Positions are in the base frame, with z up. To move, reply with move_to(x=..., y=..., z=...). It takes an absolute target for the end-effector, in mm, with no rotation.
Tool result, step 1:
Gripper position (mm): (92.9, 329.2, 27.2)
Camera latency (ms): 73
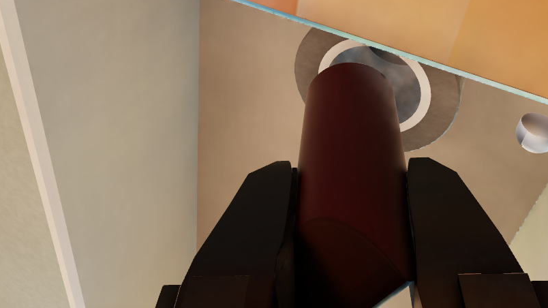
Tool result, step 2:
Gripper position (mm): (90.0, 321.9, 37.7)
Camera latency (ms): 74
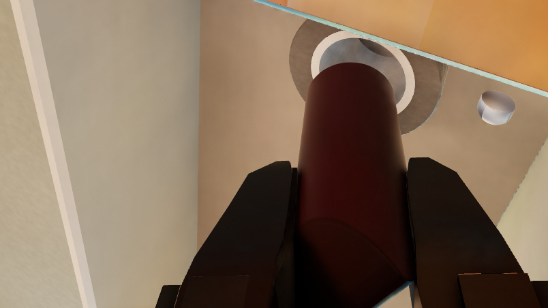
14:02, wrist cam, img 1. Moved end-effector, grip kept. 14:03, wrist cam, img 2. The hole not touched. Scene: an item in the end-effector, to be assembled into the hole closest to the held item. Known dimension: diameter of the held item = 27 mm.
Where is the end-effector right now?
(90.0, 321.9, 37.7)
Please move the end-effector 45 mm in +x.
move_to(x=135.0, y=321.9, z=37.7)
